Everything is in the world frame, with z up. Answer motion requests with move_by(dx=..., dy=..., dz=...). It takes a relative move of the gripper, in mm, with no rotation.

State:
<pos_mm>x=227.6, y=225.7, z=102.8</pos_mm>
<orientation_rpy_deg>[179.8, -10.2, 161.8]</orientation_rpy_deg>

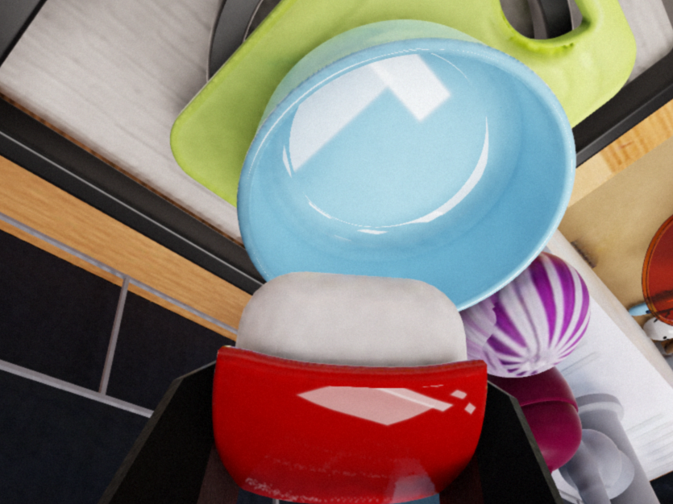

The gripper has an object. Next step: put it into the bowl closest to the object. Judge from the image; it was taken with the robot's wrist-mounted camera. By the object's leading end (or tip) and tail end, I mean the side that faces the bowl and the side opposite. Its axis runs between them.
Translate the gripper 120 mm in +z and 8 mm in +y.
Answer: move_by(dx=0.0, dy=8.0, dz=120.0)
